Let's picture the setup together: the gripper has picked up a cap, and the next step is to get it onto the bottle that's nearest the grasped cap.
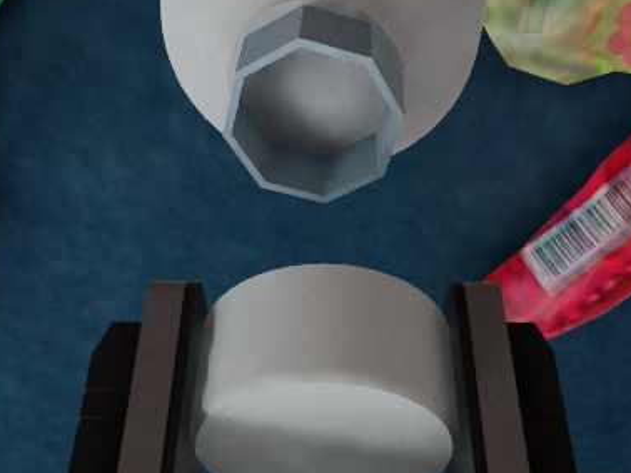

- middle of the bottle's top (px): [312, 126]
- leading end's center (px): [326, 345]
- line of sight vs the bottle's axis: 29°
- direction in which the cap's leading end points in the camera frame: [0.00, -0.78, 0.63]
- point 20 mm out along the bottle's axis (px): [306, 192]
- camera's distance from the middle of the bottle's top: 14.0 cm
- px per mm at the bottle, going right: 6.0
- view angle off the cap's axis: 54°
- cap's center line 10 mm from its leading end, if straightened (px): [324, 395]
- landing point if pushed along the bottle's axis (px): [333, 208]
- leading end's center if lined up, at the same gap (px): [300, 256]
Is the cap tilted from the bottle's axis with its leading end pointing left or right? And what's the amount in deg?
left, 1°
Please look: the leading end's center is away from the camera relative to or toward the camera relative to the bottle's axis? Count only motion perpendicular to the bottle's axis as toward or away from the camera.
away
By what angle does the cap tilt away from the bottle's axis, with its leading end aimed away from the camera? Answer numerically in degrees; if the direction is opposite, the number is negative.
-11
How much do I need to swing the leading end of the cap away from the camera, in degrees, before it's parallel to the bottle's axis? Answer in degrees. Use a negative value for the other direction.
11
